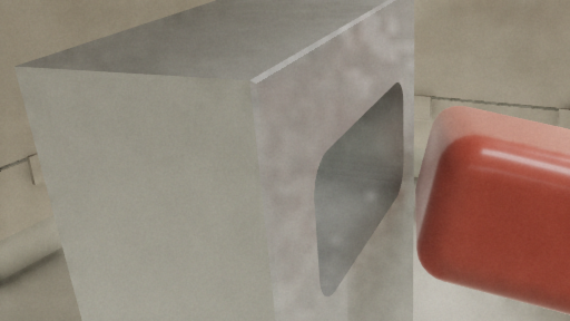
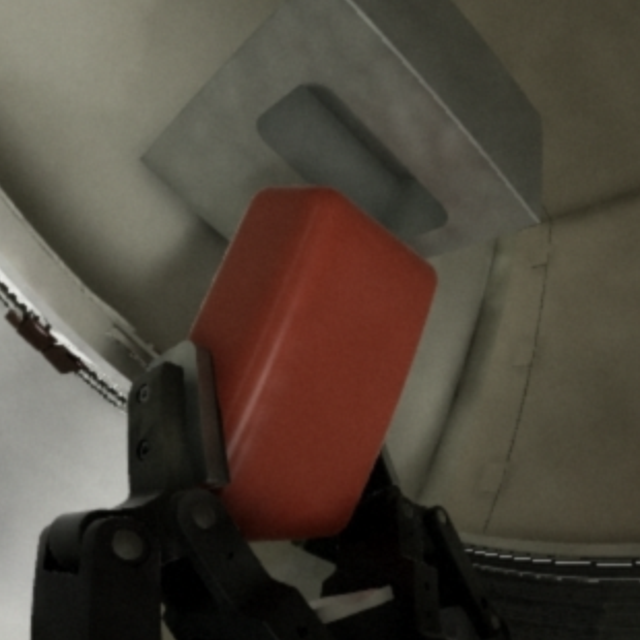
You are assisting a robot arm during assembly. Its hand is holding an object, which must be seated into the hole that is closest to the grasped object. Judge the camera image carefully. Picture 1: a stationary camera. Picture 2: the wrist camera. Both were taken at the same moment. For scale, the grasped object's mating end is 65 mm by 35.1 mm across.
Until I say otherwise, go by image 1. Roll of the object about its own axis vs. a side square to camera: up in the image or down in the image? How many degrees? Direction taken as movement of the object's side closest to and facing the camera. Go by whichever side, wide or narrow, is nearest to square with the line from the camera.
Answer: 13° down
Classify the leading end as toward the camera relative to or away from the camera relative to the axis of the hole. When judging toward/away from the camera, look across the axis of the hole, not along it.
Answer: away
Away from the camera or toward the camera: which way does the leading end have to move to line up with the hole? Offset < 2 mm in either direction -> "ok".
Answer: toward
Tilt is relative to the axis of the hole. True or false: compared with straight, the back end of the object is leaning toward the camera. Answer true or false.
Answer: false
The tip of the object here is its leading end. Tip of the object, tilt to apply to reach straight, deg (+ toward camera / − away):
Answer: -17°
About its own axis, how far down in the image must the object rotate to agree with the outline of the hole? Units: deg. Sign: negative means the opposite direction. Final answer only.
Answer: 13
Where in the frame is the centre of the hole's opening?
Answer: (367, 178)
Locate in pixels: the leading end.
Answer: (425, 175)
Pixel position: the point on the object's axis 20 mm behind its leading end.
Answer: (501, 193)
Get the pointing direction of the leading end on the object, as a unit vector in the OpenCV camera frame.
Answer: [-0.96, -0.23, 0.15]
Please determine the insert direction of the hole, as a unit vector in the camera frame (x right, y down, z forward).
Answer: [-0.89, -0.11, 0.43]
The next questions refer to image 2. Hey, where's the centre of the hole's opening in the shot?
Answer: (351, 174)
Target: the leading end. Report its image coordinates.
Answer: (358, 227)
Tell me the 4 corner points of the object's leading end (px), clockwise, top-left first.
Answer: (265, 181), (334, 180), (438, 264), (373, 258)
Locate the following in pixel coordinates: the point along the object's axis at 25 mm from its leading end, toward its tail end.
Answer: (330, 301)
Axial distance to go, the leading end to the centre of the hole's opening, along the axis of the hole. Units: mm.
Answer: 12.1 mm
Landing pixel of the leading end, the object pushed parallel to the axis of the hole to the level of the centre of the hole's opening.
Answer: (369, 199)
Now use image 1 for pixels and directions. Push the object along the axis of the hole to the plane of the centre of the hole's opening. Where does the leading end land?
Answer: (381, 169)
